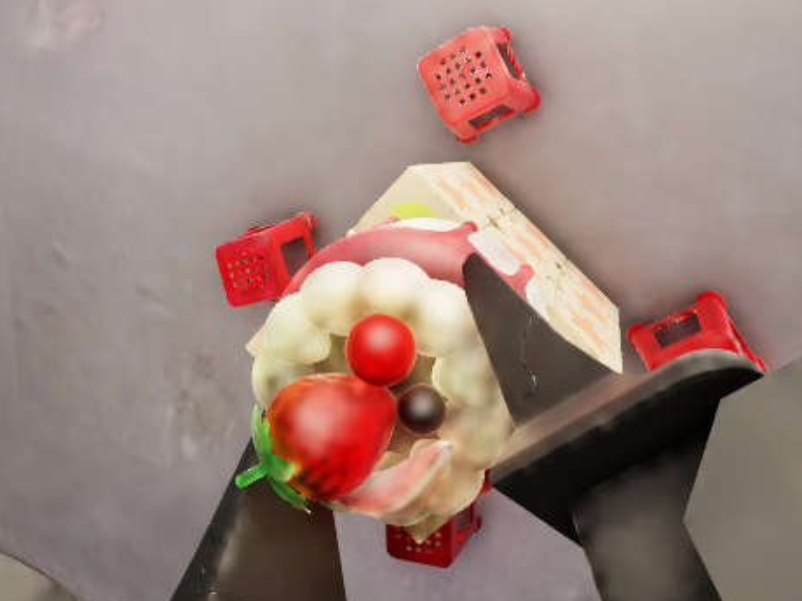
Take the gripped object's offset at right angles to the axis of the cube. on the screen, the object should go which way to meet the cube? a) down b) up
a
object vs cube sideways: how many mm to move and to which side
12.6 mm, left
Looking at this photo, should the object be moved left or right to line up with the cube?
It should be moved left.
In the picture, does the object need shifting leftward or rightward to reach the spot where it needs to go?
It needs shifting leftward.
